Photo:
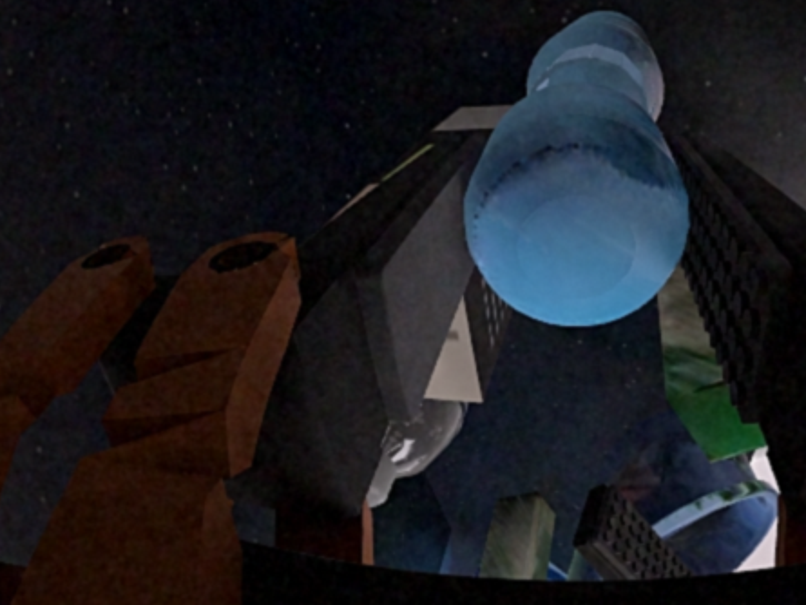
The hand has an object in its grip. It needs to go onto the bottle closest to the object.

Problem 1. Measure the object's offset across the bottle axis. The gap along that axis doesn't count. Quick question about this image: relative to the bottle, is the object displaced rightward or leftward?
It's displaced rightward.

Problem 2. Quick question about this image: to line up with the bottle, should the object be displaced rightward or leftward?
It should be displaced leftward.

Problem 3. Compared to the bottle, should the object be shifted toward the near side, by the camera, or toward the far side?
Toward the near side, 4 mm.

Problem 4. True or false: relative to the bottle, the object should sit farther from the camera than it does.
False

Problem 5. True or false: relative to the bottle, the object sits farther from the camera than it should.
True

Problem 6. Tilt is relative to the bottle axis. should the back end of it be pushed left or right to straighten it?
left
